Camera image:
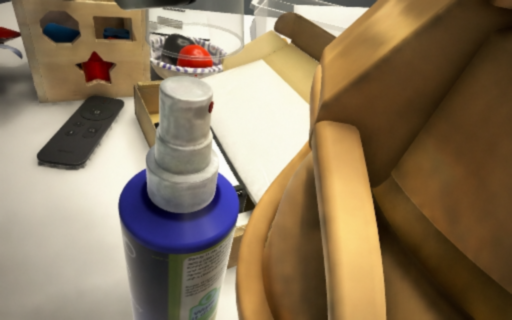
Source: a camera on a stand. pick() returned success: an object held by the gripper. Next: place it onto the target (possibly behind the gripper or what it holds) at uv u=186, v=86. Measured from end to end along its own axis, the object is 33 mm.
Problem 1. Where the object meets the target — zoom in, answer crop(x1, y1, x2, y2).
crop(80, 0, 280, 200)
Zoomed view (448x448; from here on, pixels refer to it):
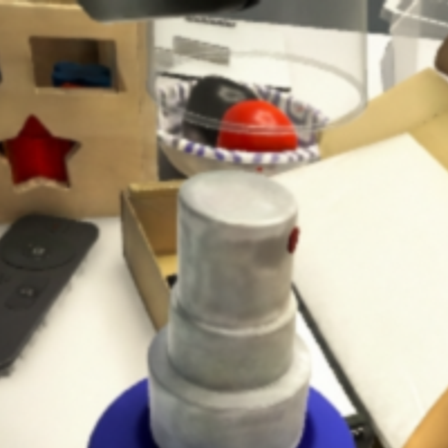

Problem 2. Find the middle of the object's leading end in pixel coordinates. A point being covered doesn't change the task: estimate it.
(260, 91)

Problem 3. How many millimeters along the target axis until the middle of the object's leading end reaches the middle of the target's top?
17.1 mm

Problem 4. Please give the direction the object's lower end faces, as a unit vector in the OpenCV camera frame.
[-0.12, 0.76, 0.64]

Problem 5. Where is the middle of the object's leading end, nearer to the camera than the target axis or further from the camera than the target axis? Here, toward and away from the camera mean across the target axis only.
nearer

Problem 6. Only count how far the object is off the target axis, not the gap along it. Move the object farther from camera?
Yes

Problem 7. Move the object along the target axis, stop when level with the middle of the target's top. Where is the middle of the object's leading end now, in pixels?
(252, 212)

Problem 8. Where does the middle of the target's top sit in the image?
(239, 194)

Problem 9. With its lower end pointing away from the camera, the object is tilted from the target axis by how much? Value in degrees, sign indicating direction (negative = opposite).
1

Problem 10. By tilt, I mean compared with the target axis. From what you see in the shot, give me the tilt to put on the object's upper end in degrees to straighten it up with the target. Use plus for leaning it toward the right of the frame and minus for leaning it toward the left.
4°
